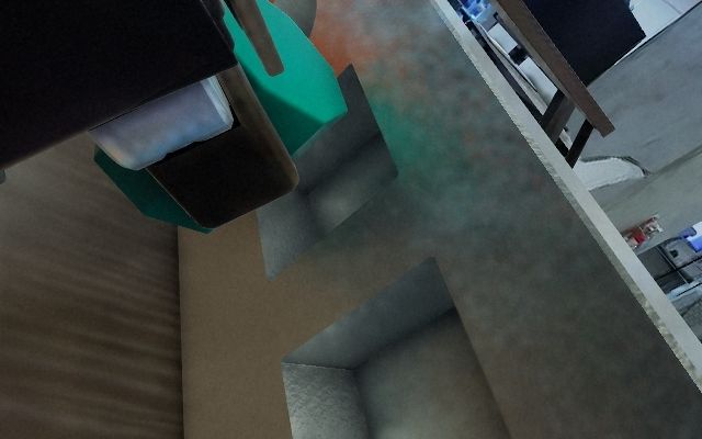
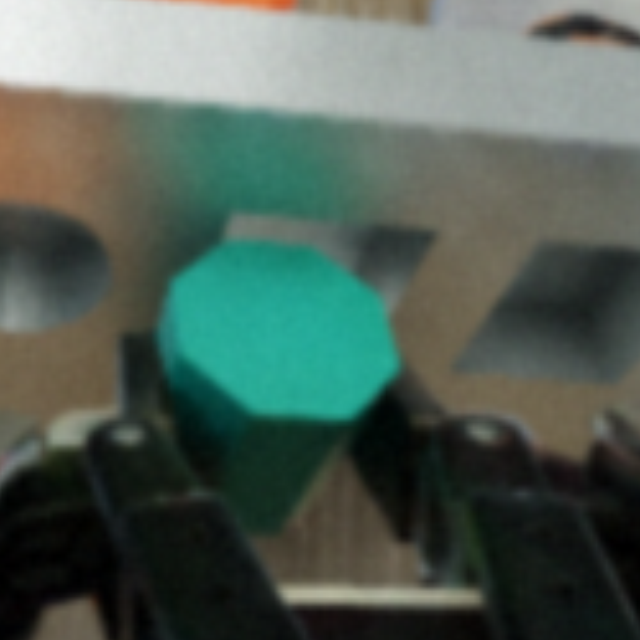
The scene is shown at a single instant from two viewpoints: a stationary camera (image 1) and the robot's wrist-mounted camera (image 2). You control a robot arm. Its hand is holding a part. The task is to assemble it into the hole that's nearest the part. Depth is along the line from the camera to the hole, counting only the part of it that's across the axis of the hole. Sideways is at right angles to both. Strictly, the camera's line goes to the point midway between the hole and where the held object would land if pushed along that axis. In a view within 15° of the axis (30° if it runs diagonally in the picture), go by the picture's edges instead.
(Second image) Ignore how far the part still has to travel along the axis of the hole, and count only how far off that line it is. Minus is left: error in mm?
-12.1 mm
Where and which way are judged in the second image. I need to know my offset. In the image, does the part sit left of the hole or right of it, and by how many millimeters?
Left of it, 12.1 mm
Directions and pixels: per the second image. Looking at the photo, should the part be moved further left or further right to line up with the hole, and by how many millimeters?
Further right, 12.1 mm
